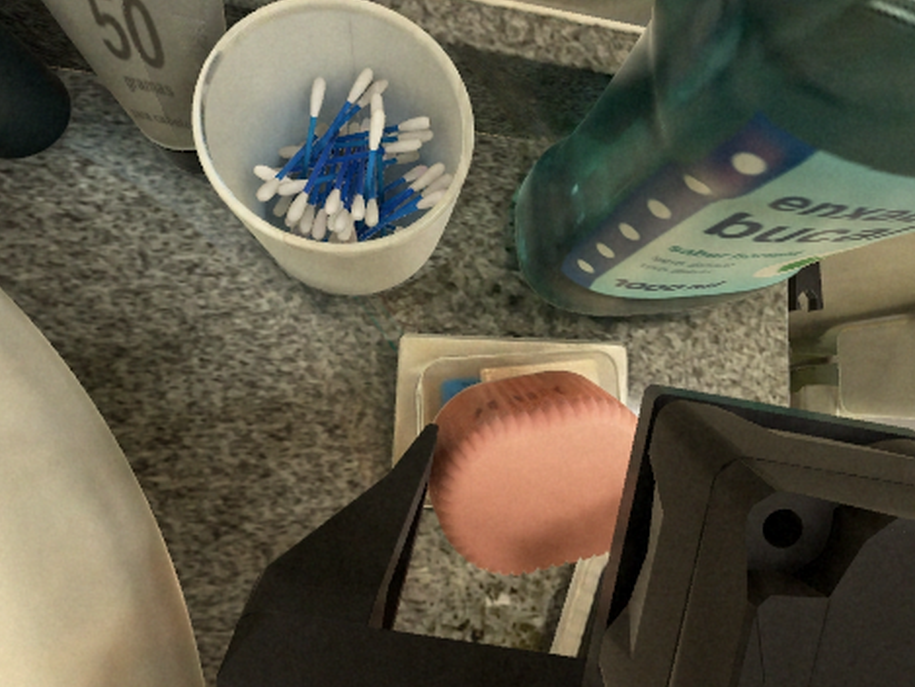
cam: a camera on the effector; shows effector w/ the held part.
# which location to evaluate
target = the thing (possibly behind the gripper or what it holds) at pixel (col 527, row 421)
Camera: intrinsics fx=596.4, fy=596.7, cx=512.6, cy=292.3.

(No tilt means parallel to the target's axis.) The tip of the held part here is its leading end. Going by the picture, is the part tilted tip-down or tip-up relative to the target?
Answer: tip-up
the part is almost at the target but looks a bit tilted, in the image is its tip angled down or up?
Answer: its tip is angled up.
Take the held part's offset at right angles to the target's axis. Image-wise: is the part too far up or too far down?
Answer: Too far down
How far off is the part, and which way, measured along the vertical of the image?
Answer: 8 mm toward the bottom
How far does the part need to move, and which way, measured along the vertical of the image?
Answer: 8 mm toward the top
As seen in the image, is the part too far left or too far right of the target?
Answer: Too far left
